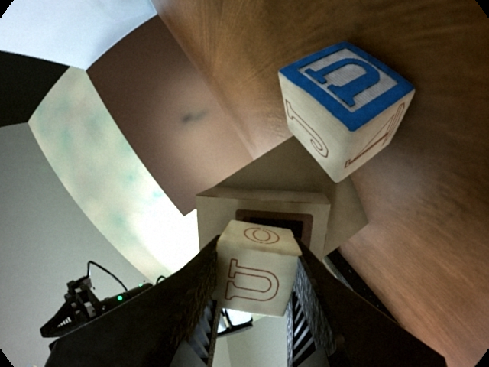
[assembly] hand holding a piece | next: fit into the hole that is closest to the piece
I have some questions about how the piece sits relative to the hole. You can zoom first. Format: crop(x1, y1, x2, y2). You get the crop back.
crop(160, 150, 340, 330)
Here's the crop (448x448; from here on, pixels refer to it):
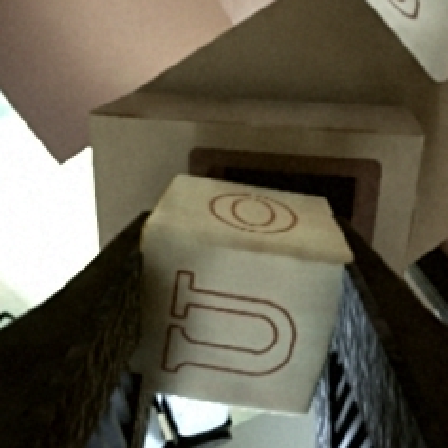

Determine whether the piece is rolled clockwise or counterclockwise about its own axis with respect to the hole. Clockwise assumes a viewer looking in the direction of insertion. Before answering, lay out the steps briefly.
Across its leading end, its midline runs from [165, 241] to [312, 266]
Matched to the hole, that would run from [164, 250] to [314, 257]
So it's rolled about 8° clockwise
=> clockwise

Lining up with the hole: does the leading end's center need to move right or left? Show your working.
Leading end at [239, 255], hole at [278, 241]
Gap along the axis ≈ 7.2 mm
Pushed straight in, it lands at [245, 239]
Its miss has a component of 31.9 px left
Scale that way ≈ 4.71 px/mm
Offset = 31.9 / 4.71 = 6.8 mm
=> right

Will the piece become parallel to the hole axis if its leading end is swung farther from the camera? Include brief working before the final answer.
Leading end at [239, 255]
30 mm back along its center line: [232, 333]
If it were straight, that would be at [199, 346]
The difference has a component of 20.7 px closer to the camera
At about 5.0 px/mm, that's 20.7 / 5.0 = 4.1 mm
Its back end leans asin(4.1 / 30) = 8° that way, so its leading end points farther from the camera
=> no

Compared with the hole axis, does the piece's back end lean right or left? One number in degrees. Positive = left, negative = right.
-7

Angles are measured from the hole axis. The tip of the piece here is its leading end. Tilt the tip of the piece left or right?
Right

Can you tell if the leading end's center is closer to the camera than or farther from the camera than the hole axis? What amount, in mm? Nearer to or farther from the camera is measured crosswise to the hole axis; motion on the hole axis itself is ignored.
farther, 2.0 mm

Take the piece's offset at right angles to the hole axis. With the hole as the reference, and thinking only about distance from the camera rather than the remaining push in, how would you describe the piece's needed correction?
Closer to the camera

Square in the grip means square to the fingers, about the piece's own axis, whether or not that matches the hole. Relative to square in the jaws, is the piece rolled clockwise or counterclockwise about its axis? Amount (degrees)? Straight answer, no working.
clockwise, 7°

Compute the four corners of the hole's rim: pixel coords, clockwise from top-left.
[206, 165], [361, 176], [345, 309], [205, 294]

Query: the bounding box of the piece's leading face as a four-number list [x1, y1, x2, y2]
[155, 171, 328, 328]

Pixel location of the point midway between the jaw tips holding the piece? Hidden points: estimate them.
[243, 240]

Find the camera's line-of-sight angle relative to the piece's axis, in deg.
23°

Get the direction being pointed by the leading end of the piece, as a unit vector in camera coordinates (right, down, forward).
[0.09, -0.06, 0.99]

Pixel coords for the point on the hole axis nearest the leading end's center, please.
[274, 257]
